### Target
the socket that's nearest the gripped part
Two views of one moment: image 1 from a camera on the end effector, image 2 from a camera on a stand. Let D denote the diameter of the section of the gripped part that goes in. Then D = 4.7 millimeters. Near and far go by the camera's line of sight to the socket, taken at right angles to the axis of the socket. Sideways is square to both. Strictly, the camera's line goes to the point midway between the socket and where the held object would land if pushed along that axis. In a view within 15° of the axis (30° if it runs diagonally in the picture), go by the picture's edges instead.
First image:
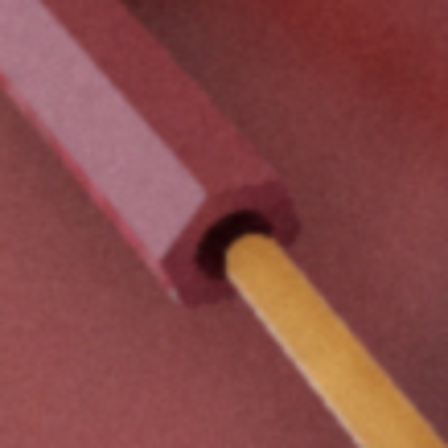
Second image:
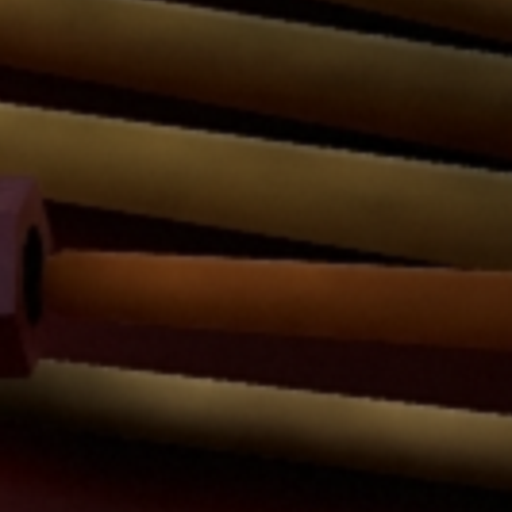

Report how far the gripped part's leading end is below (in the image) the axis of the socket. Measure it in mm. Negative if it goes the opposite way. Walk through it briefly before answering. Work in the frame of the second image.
Leading end at [45, 283], socket at [33, 276]
Gap along the axis ≈ 0.7 mm
Pushed straight in, it lands at [35, 283]
Its miss has a component of 7.3 px toward the bottom of the picture
Scale that way ≈ 16.28 px/mm
Offset = 7.3 / 16.28 = 0.4 mm
Answer: 0.4

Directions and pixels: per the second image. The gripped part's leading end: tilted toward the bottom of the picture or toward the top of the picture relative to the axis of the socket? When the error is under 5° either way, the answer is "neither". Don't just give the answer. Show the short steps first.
Leading end at [45, 283]
20 mm back along its center line: [369, 302]
If it were straight, that would be at [371, 282]
The difference has a component of 20.3 px toward the bottom of the picture
At about 16.49 px/mm, that's 20.3 / 16.49 = 1.2 mm
Its rear end leans asin(1.2 / 20) = 3° that way, so its leading end points toward the top of the picture
Answer: neither

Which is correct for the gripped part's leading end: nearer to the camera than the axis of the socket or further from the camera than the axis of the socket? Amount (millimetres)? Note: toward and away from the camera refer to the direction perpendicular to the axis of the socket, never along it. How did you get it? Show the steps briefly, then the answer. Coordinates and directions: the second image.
The second image: leading end at [45, 283], socket at [33, 276]
The first image: leading end at [243, 249], socket at [232, 244]
Let g be the gap along the axis, d the offset away from the second image's camera, and s the offset downward in the second image
s ≈ 0.5 mm
In the second image it looks 0.7 mm out along the axis: 0.98 g + 0.2 d = 0.7
In the first image it looks 0.4 mm across the axis (right is positive): 1.0 d - 0.02 s = 0.4
Solving: g = 0.6 mm, d = 0.4 mm
Answer: Further, 0.4 mm
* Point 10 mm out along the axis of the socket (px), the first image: [303, 327]
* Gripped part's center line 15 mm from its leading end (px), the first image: [353, 385]
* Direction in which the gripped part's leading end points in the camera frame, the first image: [-0.45, -0.60, 0.66]
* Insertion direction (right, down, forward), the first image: [-0.45, -0.55, 0.71]
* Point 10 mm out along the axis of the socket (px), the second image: [195, 275]
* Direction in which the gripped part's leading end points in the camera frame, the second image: [-0.96, -0.06, 0.27]
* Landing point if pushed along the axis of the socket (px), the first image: [239, 244]
